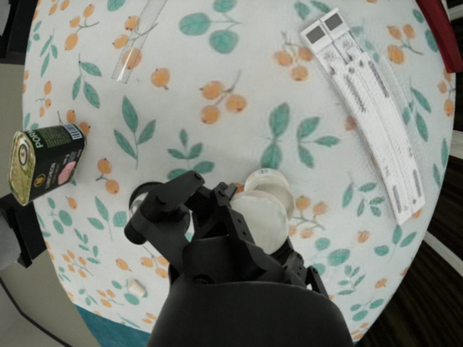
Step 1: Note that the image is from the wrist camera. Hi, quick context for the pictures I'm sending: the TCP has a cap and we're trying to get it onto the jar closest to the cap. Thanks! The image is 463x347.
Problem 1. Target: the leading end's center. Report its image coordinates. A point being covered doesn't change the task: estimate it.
(252,222)
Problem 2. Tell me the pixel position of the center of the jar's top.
(270,207)
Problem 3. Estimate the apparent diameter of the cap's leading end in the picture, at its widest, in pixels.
69
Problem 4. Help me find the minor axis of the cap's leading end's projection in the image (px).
60
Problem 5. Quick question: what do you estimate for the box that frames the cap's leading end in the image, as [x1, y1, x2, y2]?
[218, 190, 287, 249]
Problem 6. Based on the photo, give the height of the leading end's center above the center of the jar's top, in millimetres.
27
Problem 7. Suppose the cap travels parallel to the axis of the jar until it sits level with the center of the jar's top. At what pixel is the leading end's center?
(252,207)
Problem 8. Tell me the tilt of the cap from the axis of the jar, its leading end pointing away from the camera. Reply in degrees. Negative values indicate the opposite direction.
0
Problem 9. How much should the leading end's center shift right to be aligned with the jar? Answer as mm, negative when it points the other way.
16
